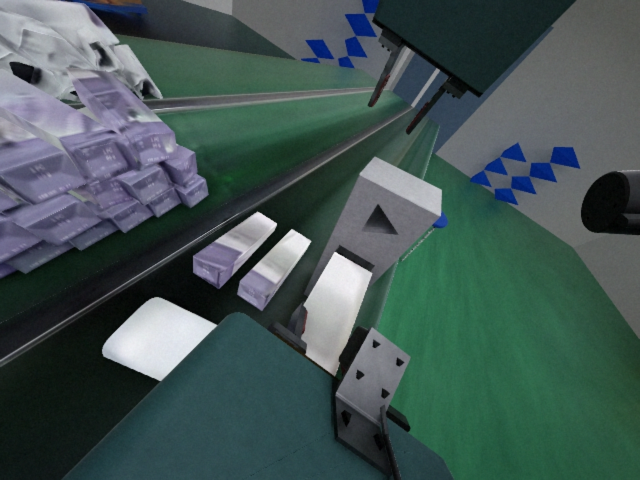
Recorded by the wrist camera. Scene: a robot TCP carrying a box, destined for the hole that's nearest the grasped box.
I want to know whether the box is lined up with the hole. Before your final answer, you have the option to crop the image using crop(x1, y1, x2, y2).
crop(260, 200, 430, 370)
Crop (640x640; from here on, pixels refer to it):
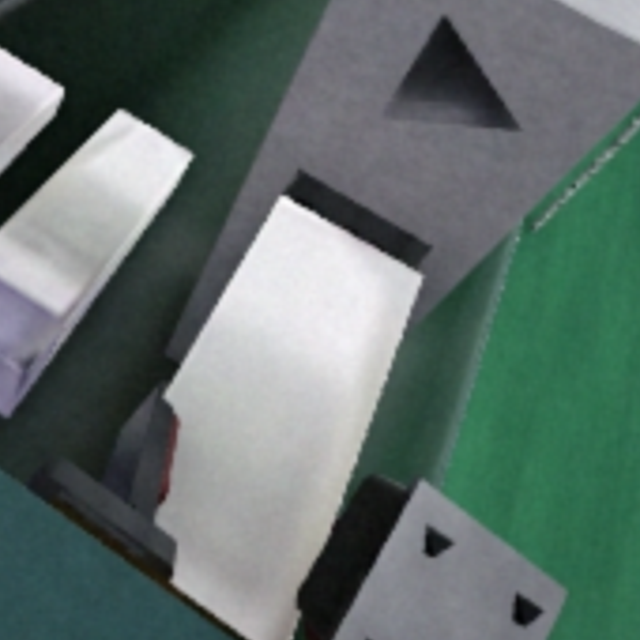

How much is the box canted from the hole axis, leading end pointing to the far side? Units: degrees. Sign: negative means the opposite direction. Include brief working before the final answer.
If it were straight, the box would be seen about 51° from end-on
It's seen about 55° from end-on
Its back end leans 55 - 51 = 4° to the far side, so its leading end points to the near side
Answer: -4

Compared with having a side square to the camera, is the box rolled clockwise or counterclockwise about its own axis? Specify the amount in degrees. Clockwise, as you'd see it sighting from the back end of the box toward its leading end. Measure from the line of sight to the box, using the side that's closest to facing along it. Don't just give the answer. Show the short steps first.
Across its leading end, its midline runs from (262, 232) to (393, 307)
Square to the camera, that would run from (260, 235) to (396, 304)
So it's rolled about 6° clockwise
Answer: Clockwise, 6°

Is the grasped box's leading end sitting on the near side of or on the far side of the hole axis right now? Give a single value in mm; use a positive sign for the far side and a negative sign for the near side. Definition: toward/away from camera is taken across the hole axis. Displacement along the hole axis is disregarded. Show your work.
Leading end at (327, 269), hole at (338, 244)
Gap along the axis ≈ 14.7 mm
Pushed straight in, it lands at (342, 239)
Its miss has a component of 6.2 px to the near side
Scale that way ≈ 1.9 px/mm
Offset = 6.2 / 1.9 = 3.3 mm
Answer: -3.3

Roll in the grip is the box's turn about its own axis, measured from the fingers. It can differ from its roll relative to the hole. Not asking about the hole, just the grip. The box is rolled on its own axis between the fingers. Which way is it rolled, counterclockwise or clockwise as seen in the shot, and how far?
Counterclockwise, 14°

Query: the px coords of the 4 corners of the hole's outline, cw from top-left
(297, 167), (433, 247), (374, 313), (257, 242)

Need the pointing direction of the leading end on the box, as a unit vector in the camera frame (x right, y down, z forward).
[0.45, -0.63, 0.63]

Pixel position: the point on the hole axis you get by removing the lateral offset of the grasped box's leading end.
(323, 274)
